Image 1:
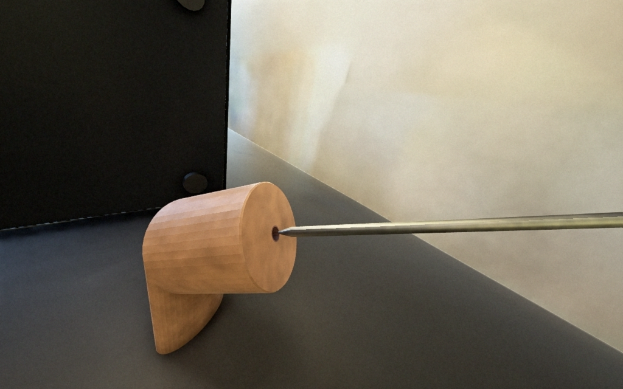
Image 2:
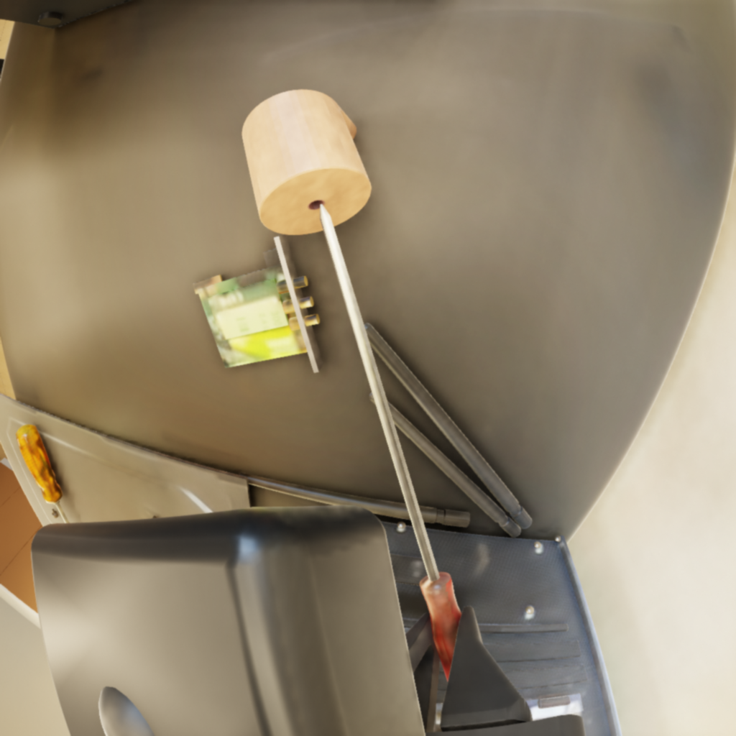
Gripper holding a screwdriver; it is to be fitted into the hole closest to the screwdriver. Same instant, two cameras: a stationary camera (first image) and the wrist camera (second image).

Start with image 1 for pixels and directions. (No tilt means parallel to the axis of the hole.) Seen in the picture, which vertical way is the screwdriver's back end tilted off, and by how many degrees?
Down, 4°
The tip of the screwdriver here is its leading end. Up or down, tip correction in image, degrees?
Down 4°
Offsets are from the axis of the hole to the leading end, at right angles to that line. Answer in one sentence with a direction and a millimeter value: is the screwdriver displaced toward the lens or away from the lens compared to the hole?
It is displaced 2 mm away from the lens.
